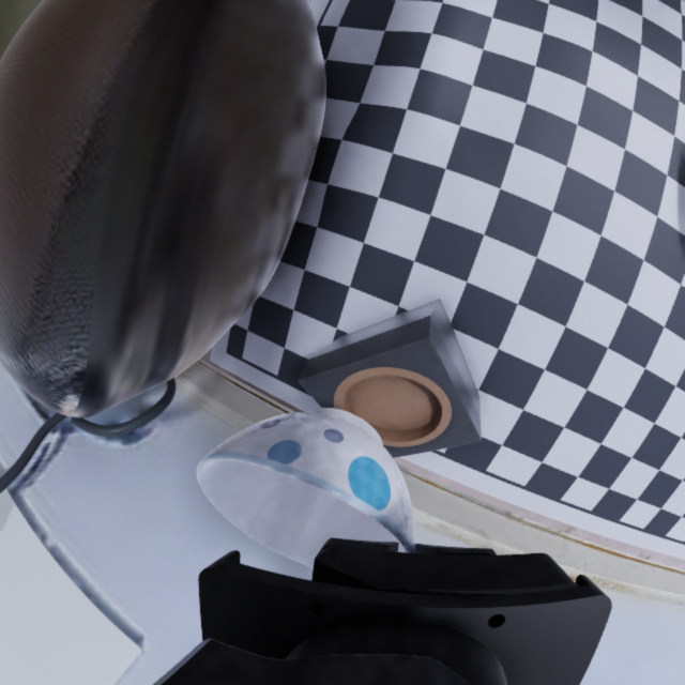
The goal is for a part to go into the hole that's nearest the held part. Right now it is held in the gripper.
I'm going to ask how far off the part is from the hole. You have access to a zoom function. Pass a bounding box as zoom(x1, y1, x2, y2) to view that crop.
zoom(200, 310, 530, 640)
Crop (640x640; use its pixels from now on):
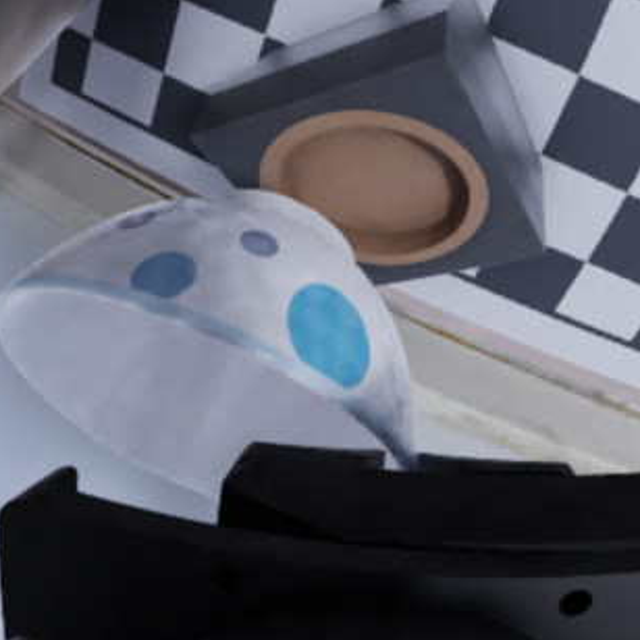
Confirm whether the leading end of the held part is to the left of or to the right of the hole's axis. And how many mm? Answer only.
26.8 mm left
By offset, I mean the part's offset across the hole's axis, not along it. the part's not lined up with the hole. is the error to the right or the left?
to the left
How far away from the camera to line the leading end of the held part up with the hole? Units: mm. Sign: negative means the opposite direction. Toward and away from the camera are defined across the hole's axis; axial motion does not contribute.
3.8
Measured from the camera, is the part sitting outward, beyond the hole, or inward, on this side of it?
Inward
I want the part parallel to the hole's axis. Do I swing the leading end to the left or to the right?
Left
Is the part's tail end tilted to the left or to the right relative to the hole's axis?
Left
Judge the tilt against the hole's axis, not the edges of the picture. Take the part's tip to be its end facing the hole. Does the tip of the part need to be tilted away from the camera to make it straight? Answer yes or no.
no
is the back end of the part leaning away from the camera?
no
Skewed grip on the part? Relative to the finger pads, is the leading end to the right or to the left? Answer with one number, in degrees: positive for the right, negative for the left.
9
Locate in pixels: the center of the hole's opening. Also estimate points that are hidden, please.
(371, 197)
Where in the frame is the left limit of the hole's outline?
(276, 175)
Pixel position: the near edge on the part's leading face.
(283, 194)
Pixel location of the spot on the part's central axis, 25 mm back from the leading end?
(245, 311)
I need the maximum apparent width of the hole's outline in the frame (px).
195
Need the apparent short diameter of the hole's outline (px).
127
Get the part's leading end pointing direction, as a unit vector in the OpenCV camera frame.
[0.34, -0.55, 0.76]
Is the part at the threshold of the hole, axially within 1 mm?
No
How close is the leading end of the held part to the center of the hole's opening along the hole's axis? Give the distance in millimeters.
32.4 mm
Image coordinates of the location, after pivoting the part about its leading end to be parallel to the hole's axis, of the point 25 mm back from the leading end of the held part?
(254, 316)
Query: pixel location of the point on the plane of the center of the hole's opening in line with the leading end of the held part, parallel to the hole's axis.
(296, 173)
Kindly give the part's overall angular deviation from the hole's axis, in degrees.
7
